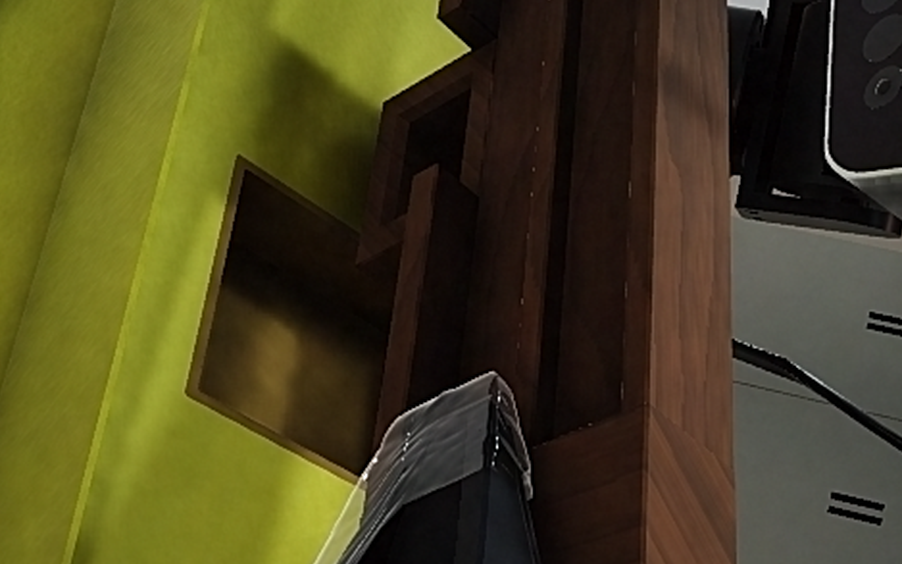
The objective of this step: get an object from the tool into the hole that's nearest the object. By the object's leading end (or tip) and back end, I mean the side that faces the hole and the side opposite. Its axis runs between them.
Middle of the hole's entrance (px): (337, 342)
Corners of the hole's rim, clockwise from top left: (245, 168), (452, 303), (428, 514), (197, 390)
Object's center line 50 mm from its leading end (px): (779, 83)
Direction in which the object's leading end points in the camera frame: [-0.76, 0.36, 0.55]
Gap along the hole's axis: 3.4 mm
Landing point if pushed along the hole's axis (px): (435, 258)
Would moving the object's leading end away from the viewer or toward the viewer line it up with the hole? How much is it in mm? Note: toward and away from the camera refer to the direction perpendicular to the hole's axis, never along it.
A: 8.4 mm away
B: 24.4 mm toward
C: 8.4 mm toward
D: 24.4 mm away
B
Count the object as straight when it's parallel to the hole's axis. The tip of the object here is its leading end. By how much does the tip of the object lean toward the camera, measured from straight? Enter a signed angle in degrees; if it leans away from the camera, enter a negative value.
3.3°
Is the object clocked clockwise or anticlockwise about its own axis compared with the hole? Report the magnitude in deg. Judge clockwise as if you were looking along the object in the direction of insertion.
Clockwise, 2.5 deg
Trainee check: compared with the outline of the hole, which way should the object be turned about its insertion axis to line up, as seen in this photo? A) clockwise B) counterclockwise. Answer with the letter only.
B
